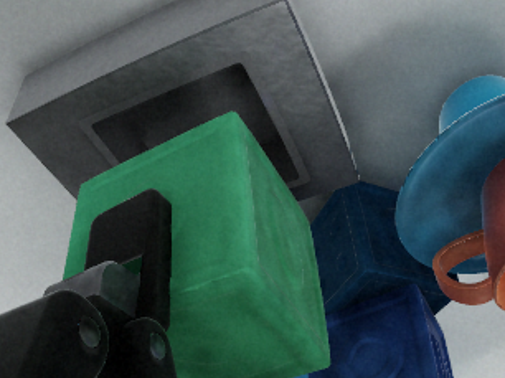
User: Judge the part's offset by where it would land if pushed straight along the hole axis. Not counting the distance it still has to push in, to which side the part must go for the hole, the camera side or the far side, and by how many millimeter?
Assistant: To the far side, 4.0 mm.

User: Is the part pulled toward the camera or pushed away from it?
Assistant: pulled

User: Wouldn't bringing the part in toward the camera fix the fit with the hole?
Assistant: No

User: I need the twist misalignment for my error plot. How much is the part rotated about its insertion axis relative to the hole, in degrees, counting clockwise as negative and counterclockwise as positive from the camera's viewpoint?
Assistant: 4°

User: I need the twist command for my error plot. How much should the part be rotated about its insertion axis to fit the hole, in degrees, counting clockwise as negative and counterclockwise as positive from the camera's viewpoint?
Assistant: -4°

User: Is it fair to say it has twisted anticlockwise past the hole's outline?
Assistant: Yes
